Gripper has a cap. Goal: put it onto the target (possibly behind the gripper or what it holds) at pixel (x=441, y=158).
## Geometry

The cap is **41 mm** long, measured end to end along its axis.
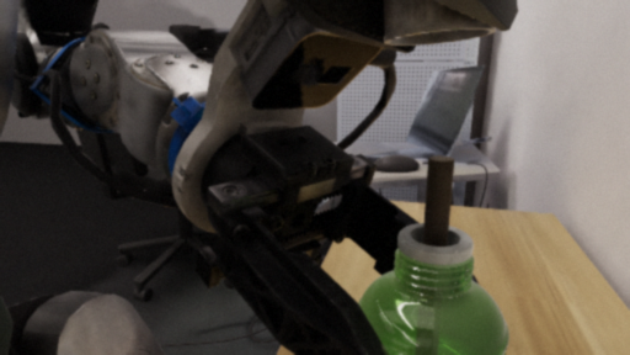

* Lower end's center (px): (437, 38)
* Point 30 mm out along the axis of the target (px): (450, 43)
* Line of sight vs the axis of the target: 76°
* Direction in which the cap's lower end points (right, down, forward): [0.07, 0.98, 0.18]
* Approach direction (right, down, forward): [0.01, 0.96, 0.29]

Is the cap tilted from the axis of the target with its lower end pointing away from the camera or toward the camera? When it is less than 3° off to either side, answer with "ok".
Toward

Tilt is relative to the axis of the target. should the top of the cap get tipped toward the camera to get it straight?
yes

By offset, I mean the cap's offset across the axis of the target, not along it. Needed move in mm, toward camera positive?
3 mm

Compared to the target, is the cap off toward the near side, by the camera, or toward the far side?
Toward the far side, 3 mm.

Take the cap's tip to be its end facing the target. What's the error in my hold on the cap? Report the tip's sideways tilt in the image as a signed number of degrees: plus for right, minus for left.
5°
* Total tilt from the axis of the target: 7°
